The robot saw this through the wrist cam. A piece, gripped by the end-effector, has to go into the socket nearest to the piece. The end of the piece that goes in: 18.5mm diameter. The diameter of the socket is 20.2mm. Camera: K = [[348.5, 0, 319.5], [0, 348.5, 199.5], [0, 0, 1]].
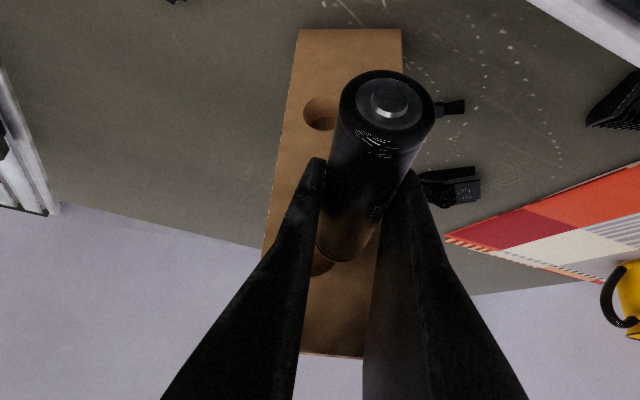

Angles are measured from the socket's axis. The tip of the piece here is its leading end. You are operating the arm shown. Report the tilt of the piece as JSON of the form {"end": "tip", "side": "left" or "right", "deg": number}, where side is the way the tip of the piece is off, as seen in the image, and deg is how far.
{"end": "tip", "side": "left", "deg": 9.8}
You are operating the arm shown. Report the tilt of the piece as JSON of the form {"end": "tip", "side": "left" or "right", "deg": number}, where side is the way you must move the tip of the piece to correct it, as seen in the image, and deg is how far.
{"end": "tip", "side": "right", "deg": 9.8}
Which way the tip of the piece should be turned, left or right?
It should be turned to the right.
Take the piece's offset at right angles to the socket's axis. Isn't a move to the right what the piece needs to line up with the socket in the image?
No
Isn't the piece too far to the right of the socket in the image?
Yes
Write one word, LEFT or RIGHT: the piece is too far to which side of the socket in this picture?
RIGHT
